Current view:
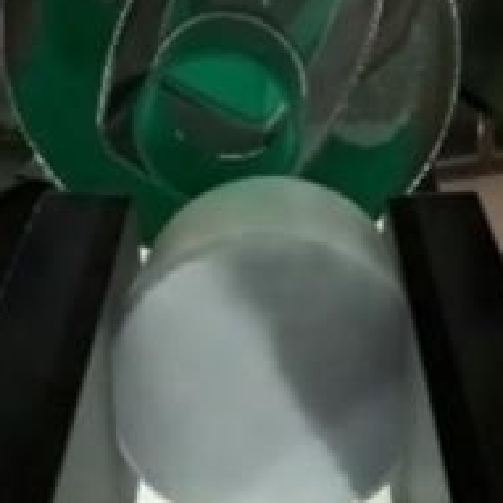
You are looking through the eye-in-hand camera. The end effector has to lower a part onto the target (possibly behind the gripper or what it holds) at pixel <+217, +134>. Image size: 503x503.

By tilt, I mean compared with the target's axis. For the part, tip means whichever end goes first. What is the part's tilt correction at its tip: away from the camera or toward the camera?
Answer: The tip needs 11° toward the camera.
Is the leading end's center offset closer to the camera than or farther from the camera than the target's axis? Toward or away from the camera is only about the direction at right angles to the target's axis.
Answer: farther
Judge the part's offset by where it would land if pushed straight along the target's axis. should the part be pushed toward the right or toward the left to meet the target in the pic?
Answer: toward the left
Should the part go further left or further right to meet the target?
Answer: left
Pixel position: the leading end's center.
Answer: [272, 306]
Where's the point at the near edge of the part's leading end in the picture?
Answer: [295, 177]
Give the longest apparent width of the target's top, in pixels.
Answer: 171
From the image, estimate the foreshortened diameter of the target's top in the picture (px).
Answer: 158
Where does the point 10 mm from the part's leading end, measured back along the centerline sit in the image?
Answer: [269, 350]
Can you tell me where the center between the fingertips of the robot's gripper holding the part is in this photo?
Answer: [269, 283]
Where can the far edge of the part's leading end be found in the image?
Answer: [252, 423]
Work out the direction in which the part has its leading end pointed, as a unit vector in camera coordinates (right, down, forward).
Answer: [-0.03, -0.35, 0.94]
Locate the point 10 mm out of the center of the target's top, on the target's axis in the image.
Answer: [209, 166]
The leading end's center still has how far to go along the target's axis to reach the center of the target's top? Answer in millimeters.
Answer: 35.7 mm
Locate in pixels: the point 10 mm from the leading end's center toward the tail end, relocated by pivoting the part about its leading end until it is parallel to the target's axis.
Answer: [268, 372]
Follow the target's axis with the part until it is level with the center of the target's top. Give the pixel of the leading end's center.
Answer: [282, 155]
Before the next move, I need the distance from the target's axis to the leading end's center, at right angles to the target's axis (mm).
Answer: 8.2
